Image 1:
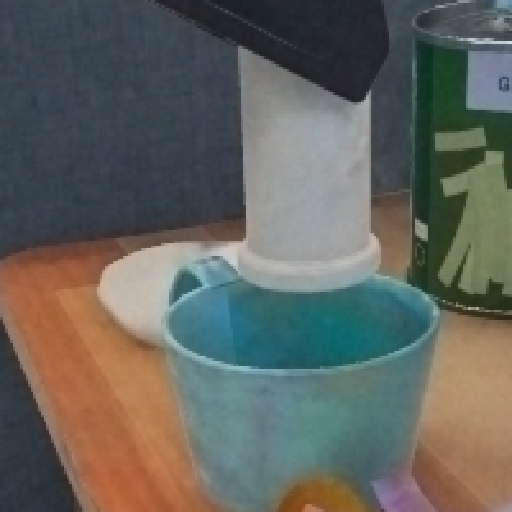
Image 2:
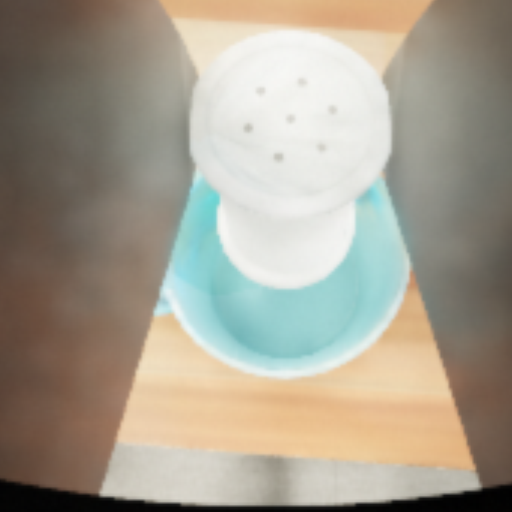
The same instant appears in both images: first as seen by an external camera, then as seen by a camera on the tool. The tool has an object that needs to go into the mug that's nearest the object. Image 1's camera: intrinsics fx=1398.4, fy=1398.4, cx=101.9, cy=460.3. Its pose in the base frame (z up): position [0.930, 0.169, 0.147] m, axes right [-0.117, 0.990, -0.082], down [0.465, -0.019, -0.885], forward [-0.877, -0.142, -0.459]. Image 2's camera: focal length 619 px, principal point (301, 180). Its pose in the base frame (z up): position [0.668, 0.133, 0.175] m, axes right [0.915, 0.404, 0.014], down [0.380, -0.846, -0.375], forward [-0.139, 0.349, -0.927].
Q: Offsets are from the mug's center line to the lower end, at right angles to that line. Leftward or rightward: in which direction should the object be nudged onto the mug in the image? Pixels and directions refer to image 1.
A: Leftward

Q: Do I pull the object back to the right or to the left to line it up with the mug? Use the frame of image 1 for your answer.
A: left

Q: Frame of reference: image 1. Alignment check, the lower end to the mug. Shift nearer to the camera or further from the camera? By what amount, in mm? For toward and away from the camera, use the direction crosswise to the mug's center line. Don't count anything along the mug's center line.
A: 0.8 mm nearer

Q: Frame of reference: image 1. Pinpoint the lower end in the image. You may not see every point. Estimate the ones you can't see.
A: (308, 267)

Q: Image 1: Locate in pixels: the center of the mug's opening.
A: (298, 315)

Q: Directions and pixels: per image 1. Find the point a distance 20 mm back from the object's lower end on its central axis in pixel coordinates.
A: (306, 174)

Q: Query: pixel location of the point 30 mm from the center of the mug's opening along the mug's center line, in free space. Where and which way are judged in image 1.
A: (296, 177)

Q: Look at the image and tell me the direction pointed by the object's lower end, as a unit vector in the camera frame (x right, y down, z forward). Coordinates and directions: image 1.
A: [0.09, 0.87, 0.48]

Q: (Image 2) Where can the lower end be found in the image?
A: (286, 222)

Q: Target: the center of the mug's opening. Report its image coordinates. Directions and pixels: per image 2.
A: (285, 246)

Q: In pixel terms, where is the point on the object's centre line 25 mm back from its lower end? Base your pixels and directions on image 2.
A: (288, 181)

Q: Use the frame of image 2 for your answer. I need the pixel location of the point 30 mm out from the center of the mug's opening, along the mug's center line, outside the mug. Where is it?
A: (284, 202)

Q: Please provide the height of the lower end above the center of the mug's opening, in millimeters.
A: 10.3

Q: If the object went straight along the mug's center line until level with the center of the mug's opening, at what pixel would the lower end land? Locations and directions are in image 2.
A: (286, 236)

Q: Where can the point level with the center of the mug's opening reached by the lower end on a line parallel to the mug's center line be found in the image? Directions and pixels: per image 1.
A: (309, 313)

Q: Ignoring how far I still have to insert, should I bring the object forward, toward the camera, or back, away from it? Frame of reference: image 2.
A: I should bring it forward.

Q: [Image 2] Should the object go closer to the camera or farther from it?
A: Closer
